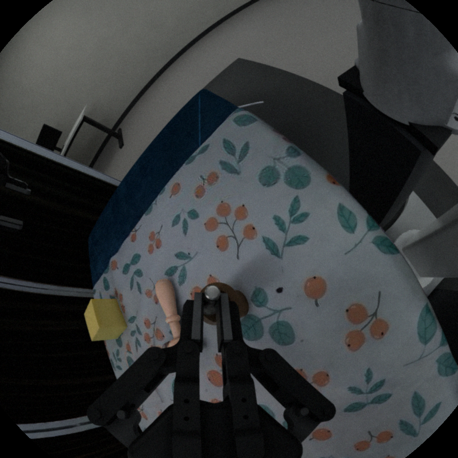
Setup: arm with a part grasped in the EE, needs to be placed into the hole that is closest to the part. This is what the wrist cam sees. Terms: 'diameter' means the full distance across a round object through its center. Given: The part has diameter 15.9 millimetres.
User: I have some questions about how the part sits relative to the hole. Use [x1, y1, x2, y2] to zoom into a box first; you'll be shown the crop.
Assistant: [160, 260, 260, 360]
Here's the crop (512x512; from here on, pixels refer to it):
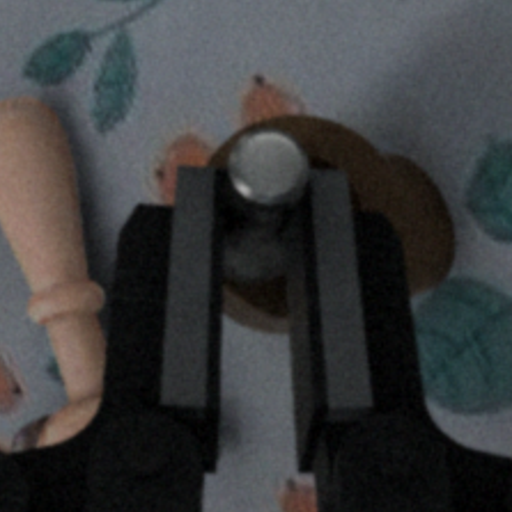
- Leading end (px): [249, 237]
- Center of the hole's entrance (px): [300, 213]
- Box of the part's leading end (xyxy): [200, 190, 298, 284]
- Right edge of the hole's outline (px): [362, 216]
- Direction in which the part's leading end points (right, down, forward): [-0.14, 0.53, 0.83]
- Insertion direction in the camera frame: [-0.16, 0.53, 0.83]

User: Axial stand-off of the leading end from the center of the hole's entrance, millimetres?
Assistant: Can't tell exactly when looking along the axis: roughly 0 to 13 mm. A look from the side would help.
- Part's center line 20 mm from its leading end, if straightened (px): [258, 213]
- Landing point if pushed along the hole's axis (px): [249, 238]

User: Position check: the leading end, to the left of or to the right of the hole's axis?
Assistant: Left

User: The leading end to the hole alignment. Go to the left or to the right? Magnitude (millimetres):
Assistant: Right, 8 mm

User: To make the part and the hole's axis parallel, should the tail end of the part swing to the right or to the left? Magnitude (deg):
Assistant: Right, 1°

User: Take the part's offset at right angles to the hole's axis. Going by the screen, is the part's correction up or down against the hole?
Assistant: The correction is up on the screen.

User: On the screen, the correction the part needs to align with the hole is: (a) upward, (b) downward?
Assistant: (a) upward
